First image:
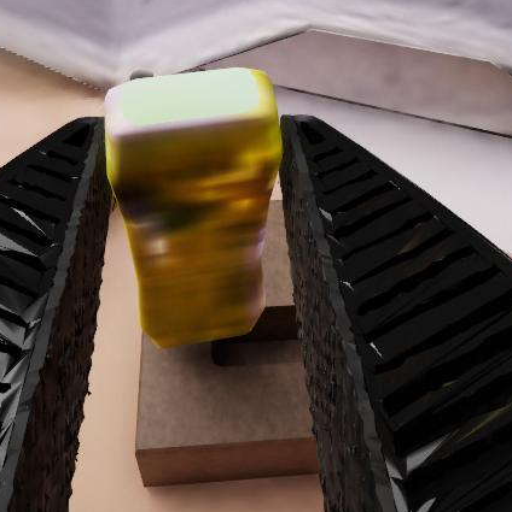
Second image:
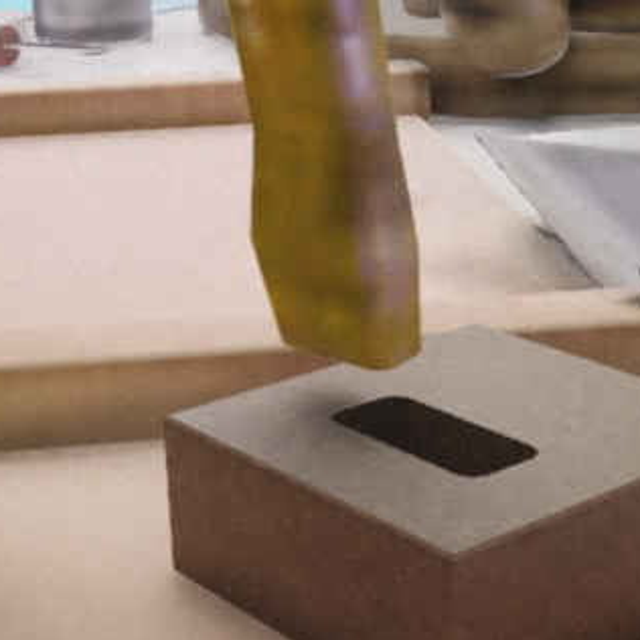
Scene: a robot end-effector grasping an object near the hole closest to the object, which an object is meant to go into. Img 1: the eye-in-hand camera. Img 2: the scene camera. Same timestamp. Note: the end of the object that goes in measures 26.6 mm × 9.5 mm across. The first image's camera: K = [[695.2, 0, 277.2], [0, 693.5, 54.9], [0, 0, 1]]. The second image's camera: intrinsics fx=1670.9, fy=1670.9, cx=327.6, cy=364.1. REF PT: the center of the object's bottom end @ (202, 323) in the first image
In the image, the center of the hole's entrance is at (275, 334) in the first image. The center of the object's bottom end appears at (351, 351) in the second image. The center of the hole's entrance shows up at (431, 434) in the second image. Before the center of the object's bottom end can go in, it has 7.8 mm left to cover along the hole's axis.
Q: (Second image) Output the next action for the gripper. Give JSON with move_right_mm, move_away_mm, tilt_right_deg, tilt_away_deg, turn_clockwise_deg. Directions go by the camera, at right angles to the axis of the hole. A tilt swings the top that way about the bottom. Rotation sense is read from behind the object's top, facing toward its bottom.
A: {"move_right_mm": 11.3, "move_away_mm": -13.0, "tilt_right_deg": 8, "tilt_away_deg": 7, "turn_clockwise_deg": 7}
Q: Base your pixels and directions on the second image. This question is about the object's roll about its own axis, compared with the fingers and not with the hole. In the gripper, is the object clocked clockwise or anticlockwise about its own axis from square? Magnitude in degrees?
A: anticlockwise, 7°
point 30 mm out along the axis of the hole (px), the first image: (282, 269)
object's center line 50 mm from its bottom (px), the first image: (198, 242)
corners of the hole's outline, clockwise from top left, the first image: (210, 309), (335, 302), (344, 359), (211, 367)
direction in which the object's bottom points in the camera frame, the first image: [-0.07, 0.59, 0.80]
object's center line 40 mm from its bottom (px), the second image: (304, 89)
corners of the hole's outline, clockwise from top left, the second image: (322, 416), (396, 392), (548, 452), (471, 481)
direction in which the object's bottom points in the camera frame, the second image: [0.16, 0.88, 0.44]
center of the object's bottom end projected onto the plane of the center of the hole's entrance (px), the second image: (352, 401)
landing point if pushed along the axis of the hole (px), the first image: (203, 338)
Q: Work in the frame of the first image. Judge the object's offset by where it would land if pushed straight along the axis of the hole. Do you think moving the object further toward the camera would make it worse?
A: Yes
